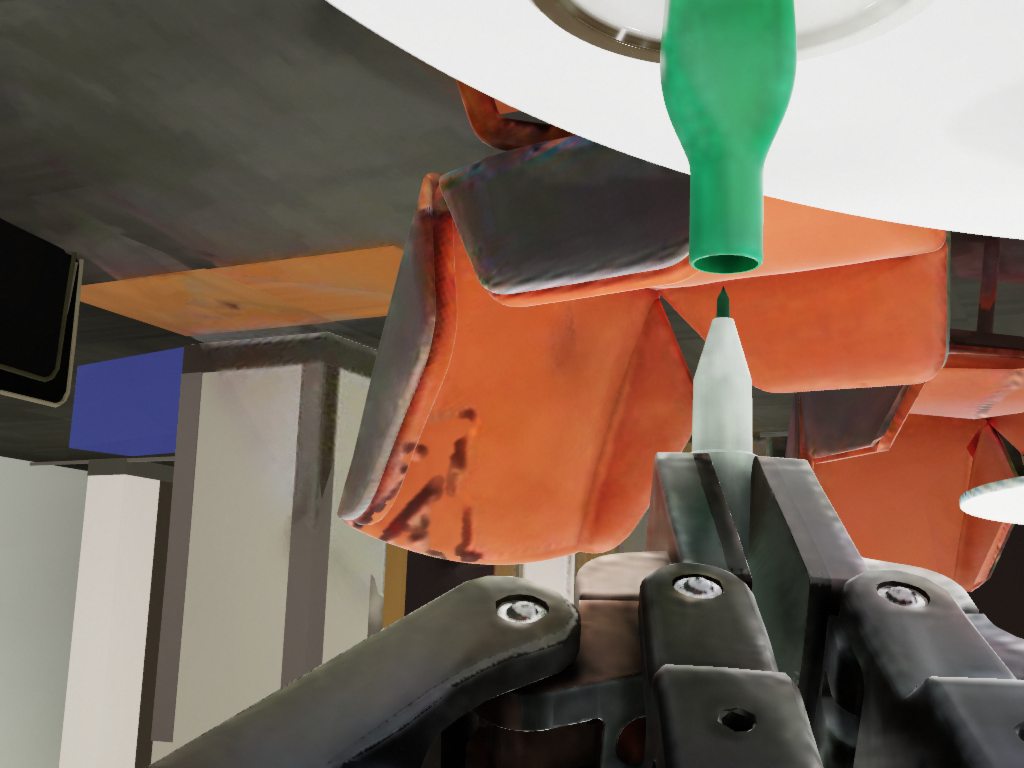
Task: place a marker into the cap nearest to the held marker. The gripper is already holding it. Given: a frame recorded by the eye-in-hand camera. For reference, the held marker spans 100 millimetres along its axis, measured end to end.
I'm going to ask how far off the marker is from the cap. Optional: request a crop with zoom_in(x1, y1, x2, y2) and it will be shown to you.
zoom_in(550, 230, 860, 540)
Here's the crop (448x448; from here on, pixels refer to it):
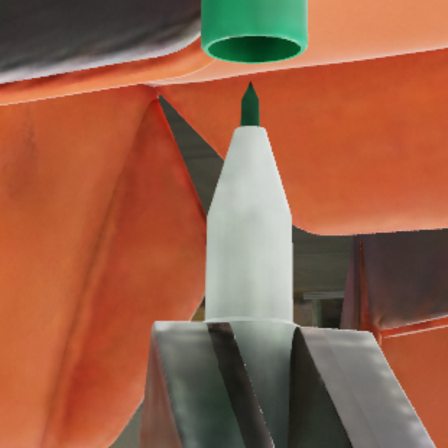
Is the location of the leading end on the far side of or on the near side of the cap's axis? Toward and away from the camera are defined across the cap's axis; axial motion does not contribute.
Near side
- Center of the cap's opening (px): (254, 49)
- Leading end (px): (250, 80)
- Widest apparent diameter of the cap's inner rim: 92 px
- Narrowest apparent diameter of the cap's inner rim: 27 px
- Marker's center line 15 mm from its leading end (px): (249, 227)
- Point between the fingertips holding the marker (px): (249, 419)
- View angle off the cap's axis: 73°
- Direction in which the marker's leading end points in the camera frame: [0.04, -0.98, 0.18]
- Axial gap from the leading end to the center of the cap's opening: 3.8 mm
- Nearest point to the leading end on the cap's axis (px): (253, 85)
